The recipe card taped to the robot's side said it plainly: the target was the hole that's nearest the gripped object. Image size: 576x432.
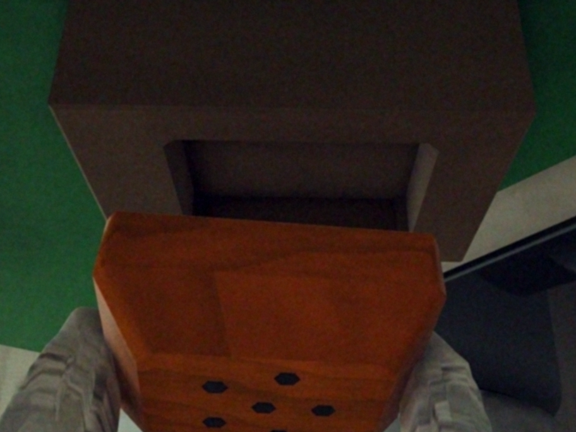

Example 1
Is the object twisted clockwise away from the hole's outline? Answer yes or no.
Yes

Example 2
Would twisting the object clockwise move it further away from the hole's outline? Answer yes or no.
Yes

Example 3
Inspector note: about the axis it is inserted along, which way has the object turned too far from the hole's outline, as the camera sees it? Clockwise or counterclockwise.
clockwise

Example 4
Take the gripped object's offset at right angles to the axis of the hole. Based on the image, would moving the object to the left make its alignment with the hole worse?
Yes

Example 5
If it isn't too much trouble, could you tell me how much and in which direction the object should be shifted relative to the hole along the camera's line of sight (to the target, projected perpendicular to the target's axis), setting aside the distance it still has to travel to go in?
12.2 mm away from the camera

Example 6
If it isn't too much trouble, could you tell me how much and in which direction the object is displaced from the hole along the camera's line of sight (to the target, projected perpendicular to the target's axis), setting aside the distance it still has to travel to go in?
12.2 mm toward the camera

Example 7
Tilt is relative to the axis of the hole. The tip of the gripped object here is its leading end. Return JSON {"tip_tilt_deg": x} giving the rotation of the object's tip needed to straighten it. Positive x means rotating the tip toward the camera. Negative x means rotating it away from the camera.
{"tip_tilt_deg": 15.2}

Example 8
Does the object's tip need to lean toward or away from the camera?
It needs to lean toward the camera.

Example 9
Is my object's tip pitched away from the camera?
Yes.
